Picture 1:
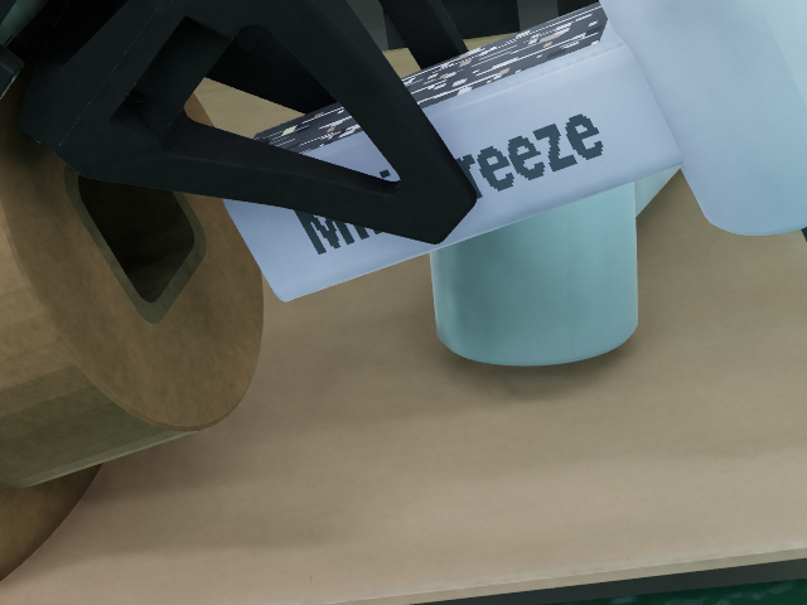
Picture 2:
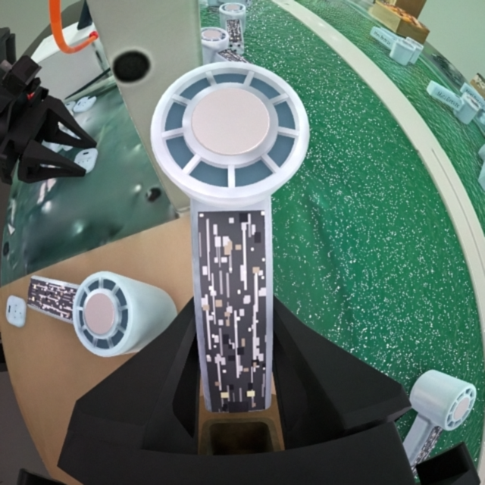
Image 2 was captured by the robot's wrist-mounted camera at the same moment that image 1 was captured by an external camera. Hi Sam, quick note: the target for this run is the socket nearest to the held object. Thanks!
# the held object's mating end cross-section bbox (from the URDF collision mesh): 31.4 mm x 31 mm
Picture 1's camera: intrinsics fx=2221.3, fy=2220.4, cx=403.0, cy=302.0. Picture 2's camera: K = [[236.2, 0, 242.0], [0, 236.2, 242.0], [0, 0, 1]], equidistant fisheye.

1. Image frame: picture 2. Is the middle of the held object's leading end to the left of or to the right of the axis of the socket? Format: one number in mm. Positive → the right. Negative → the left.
-1
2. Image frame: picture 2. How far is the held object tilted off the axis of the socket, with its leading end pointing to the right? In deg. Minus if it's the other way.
1
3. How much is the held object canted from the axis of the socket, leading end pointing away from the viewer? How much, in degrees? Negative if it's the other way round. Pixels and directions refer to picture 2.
-1
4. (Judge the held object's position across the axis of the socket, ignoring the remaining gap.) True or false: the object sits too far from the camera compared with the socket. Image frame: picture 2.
True
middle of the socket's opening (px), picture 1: (137, 212)
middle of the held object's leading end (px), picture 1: (269, 217)
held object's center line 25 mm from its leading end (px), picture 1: (367, 181)
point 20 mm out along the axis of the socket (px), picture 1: (211, 183)
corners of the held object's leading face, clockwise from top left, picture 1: (256, 126), (320, 241), (283, 310), (214, 190)
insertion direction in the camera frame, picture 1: [-0.85, 0.29, 0.43]
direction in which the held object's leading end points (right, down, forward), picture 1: [-0.86, 0.29, 0.41]
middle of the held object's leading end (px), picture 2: (237, 393)
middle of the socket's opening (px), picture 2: (239, 443)
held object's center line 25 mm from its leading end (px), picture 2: (235, 353)
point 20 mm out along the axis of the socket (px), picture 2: (239, 420)
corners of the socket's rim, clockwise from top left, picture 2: (209, 422), (267, 420), (276, 464), (205, 467)
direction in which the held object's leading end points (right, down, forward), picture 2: [0.03, 1.00, 0.04]
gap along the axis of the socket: 28 mm
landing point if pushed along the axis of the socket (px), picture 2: (238, 428)
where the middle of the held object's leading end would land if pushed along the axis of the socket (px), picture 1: (165, 256)
